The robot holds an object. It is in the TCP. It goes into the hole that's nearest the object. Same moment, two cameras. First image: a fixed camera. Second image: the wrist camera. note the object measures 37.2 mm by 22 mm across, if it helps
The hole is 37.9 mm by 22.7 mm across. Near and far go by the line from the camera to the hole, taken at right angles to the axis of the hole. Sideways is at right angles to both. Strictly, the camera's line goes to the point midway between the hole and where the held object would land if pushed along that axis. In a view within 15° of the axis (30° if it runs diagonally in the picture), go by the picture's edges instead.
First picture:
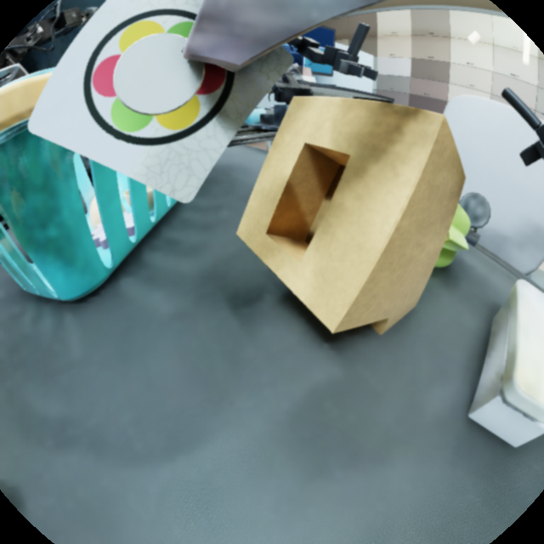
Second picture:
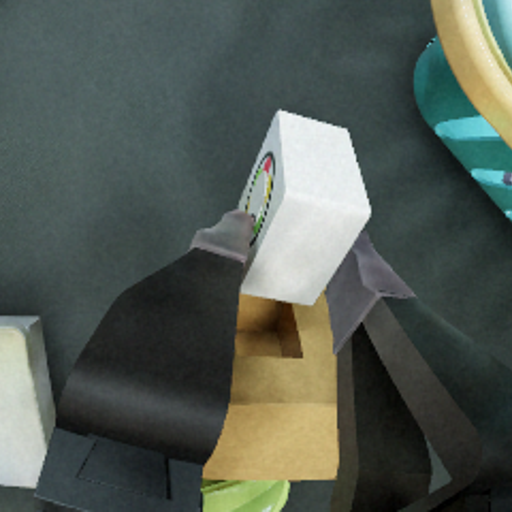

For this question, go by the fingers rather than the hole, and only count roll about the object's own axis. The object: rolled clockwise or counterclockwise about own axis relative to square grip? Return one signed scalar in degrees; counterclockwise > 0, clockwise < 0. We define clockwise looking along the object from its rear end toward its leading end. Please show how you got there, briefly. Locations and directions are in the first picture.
Across its leading end, its midline runs from (184, 193) to (274, 68)
Square in the fingers, that would run from (183, 191) to (277, 67)
So it's rolled about 5° counterclockwise
=> 5
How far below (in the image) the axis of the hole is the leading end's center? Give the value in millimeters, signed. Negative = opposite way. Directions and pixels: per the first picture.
-11.2
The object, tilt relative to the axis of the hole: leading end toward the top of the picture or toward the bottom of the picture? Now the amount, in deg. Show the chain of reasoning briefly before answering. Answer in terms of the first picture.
Leading end at (228, 125)
30 mm back along its center line: (117, 62)
If it were straight, that would be at (97, 90)
The difference has a component of 34.4 px toward the top of the picture
At about 4.81 px/mm, that's 34.4 / 4.81 = 7.2 mm
Its rear end leans asin(7.2 / 30) = 14° that way, so its leading end points toward the bottom of the picture
=> Down, 14 degrees
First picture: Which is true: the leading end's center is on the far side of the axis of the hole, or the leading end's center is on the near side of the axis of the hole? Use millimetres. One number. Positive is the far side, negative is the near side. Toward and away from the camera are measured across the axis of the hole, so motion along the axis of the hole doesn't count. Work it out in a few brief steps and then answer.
The first picture: leading end at (228, 125), hole at (303, 198)
The second picture: leading end at (272, 253), hole at (264, 319)
Let g be the gap along the axis, d the offset away from the first picture's camera, and s the offset downward in the first picture
s ≈ -11.2 mm
In the first picture it looks 21.5 mm out along the axis: 0.72 g + 0.69 d + 0.07 s = 21.5
In the second picture it looks -2.5 mm across the axis (right is positive): 0.97 d - 0.25 s = -2.5
Solving: g = 36.2 mm, d = -5.5 mm
=> -5.5
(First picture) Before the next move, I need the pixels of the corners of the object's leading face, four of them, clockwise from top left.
(257, 76), (297, 59), (189, 206), (180, 184)
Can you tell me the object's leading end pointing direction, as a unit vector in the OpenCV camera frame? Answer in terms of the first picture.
[0.71, 0.32, 0.63]
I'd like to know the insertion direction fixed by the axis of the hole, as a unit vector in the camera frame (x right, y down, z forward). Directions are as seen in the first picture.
[0.76, 0.05, 0.64]
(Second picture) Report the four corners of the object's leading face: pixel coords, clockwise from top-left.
(238, 203), (300, 218), (310, 308), (236, 295)
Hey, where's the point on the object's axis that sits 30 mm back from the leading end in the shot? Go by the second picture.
(310, 177)
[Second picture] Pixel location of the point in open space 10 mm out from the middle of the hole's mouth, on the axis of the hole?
(269, 298)
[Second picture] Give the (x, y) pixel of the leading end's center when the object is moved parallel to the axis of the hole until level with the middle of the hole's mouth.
(251, 340)
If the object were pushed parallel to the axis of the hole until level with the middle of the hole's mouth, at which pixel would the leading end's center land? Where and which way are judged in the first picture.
(327, 172)
